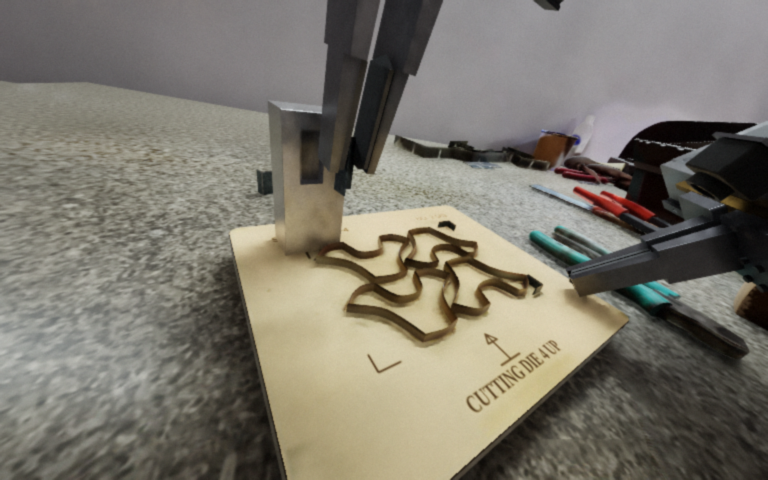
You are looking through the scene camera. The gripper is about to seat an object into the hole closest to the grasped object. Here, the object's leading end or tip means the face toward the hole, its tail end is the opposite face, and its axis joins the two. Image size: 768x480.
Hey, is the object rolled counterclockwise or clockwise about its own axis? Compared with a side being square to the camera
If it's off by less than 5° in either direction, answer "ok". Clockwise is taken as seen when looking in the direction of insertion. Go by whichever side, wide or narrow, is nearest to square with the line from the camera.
Counterclockwise

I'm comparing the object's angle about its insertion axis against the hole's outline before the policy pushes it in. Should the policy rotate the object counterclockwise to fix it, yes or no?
Yes.

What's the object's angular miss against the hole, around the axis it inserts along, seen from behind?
5 degrees clockwise

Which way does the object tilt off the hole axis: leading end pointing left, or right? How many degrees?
Left, 1°

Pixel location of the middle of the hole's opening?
(312, 158)

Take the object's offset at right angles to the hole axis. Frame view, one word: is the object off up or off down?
up

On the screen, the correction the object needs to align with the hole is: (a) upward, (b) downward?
(b) downward

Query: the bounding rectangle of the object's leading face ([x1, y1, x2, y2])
[332, 134, 356, 188]

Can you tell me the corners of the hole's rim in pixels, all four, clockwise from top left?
(300, 129), (325, 130), (322, 183), (300, 184)

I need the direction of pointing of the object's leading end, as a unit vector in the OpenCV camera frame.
[-0.55, -0.44, 0.71]

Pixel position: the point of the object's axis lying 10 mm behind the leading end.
(354, 168)

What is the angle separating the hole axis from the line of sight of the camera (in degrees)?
26°

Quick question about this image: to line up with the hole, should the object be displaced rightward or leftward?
It should be displaced leftward.

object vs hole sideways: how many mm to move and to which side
9 mm, left

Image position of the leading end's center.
(344, 163)

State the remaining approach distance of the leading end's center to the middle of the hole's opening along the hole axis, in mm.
20 mm

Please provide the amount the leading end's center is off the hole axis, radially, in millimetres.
9 mm
